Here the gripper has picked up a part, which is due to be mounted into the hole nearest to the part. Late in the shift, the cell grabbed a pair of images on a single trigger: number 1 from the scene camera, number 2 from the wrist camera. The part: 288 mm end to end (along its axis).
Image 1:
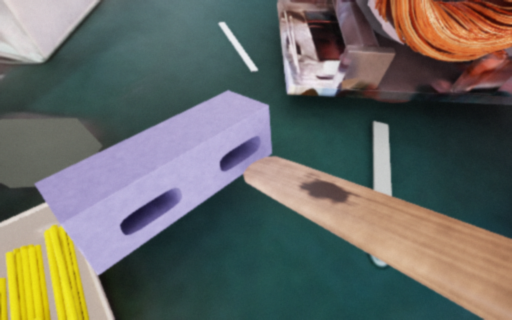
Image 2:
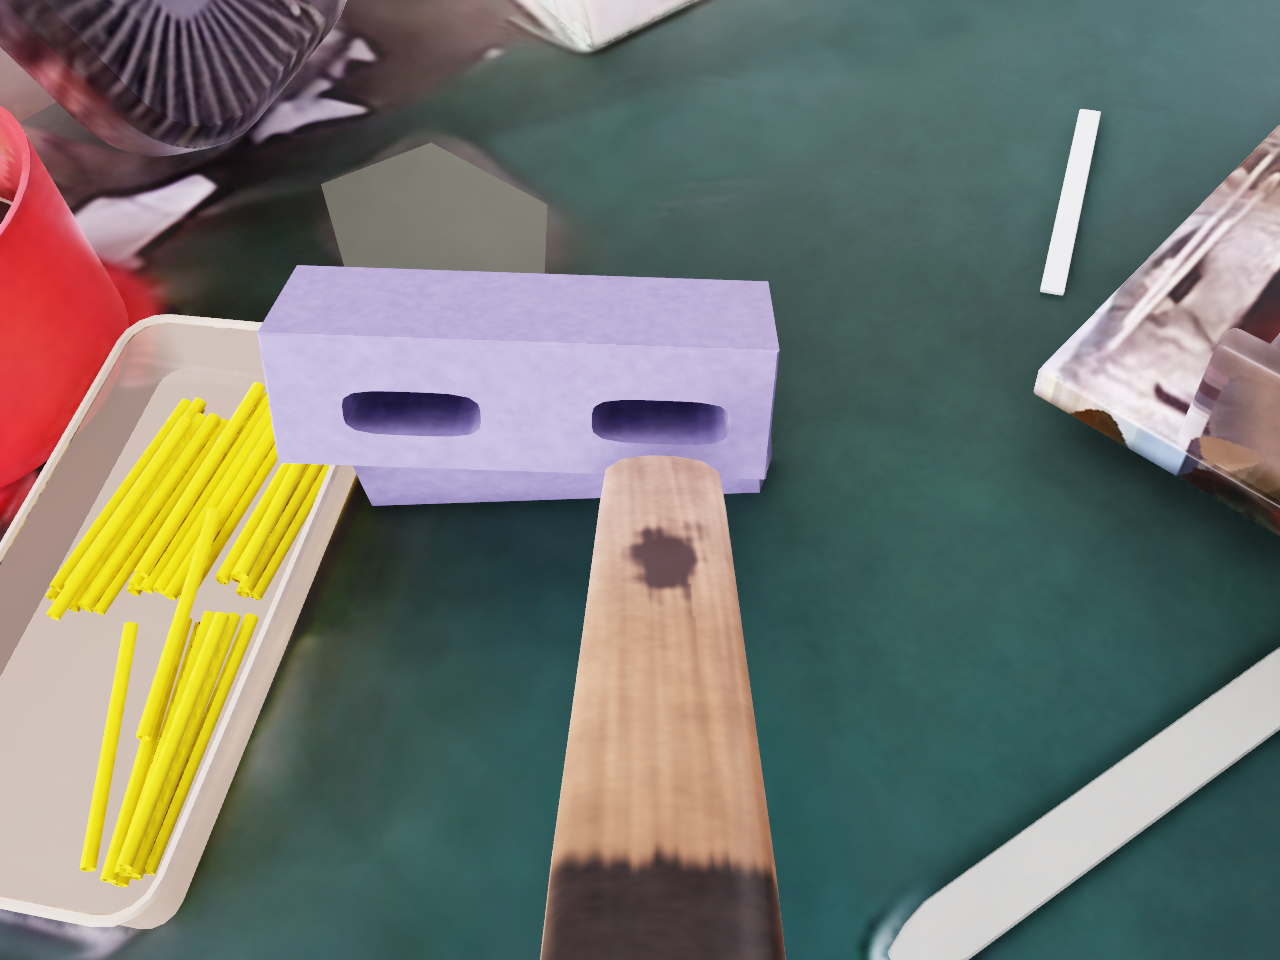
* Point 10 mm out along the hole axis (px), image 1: (255, 161)
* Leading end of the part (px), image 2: (662, 459)
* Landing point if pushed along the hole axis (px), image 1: (243, 159)
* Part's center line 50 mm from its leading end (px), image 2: (662, 606)
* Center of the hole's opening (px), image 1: (241, 153)
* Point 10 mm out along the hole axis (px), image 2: (660, 450)
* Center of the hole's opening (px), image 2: (660, 422)
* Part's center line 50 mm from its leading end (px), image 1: (344, 206)
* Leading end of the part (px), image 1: (252, 164)
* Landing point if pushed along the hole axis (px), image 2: (662, 440)
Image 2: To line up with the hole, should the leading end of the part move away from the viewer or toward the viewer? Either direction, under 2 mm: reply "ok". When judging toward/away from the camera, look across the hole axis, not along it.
Toward
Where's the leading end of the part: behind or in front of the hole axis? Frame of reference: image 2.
Behind
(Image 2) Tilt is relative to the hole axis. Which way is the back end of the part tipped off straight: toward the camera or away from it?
The back end is tipped toward the camera.
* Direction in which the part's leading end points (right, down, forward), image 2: [0.02, -0.48, 0.88]
